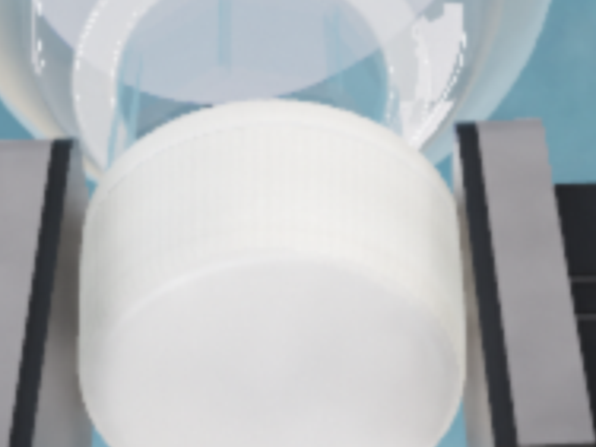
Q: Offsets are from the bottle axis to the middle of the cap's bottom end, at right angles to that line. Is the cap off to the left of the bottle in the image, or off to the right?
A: It's off to the right.

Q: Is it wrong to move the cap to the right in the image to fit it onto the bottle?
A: Yes

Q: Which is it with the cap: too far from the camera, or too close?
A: Too far from the camera, 3 mm.

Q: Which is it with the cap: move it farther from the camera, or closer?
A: Move it closer to the camera, 3 mm.

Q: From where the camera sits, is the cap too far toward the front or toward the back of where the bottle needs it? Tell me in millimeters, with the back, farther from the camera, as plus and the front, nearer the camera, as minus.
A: +3 mm

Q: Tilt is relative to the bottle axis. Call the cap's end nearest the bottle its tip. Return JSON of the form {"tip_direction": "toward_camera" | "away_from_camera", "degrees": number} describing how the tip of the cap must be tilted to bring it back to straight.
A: {"tip_direction": "away_from_camera", "degrees": 7}
